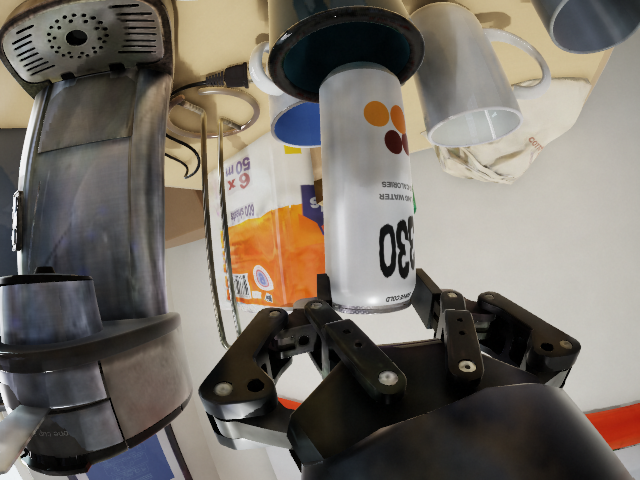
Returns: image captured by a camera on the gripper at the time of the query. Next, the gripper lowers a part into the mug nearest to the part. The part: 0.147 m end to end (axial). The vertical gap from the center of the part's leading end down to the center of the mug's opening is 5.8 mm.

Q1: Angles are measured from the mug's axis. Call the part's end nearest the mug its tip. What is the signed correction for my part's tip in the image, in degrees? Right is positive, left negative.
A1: -5°
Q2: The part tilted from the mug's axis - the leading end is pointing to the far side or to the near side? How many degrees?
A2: Near side, 1°
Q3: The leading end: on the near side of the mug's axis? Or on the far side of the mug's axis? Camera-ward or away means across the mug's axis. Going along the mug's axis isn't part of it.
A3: Far side
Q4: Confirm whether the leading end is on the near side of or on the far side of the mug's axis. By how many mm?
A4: Far side, 10.9 mm
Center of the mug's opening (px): [347, 66]
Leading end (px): [358, 80]
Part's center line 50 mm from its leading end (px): [366, 147]
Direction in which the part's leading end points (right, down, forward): [-0.05, -1.00, 0.03]
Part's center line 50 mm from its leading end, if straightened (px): [372, 145]
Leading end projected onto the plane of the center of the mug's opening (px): [357, 73]
